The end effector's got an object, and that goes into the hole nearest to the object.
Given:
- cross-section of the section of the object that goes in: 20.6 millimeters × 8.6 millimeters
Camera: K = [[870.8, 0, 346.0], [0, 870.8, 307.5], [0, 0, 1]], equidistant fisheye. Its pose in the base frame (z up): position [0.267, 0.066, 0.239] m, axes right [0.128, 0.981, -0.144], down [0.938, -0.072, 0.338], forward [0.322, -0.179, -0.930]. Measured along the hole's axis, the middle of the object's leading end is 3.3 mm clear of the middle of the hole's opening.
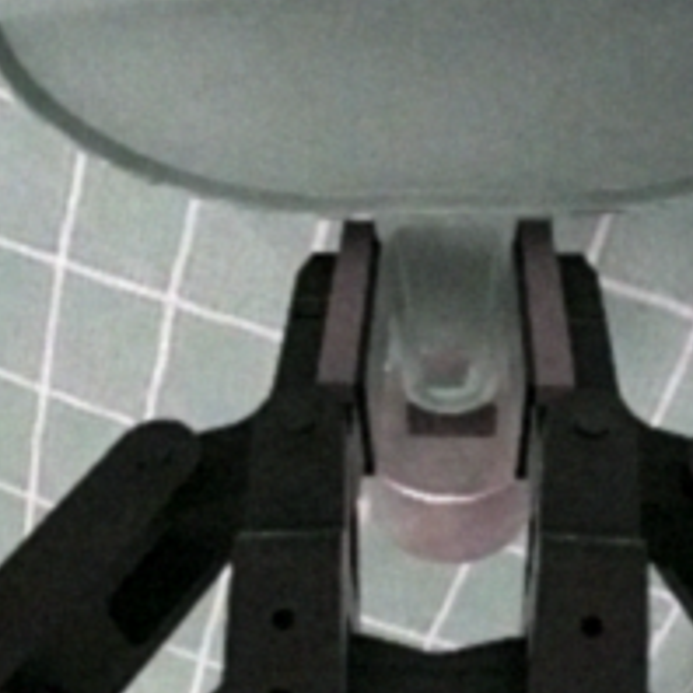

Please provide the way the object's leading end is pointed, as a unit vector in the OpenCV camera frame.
[0.11, 0.48, 0.87]
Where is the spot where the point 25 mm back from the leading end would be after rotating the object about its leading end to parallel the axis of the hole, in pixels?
(447, 325)
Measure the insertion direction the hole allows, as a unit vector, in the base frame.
[0.89, -0.08, -0.45]
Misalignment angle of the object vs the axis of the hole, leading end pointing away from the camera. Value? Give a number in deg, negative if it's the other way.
15
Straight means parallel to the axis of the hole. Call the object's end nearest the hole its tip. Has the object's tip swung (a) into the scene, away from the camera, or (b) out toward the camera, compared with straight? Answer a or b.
a
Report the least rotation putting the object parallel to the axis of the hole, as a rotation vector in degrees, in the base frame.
[-1, -15, 1]
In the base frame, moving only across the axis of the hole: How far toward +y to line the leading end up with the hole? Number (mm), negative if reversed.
0.3
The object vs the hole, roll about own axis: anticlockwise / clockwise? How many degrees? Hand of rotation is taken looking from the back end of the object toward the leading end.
anticlockwise, 1°
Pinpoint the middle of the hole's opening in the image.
(450, 419)
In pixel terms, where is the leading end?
(449, 398)
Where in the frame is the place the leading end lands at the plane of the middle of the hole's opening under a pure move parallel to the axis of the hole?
(449, 407)
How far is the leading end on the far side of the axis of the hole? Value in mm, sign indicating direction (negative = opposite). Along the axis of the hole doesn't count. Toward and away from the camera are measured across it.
3.5
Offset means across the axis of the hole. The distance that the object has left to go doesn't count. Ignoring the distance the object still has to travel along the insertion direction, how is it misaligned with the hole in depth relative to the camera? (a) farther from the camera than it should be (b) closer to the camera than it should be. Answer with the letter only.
a
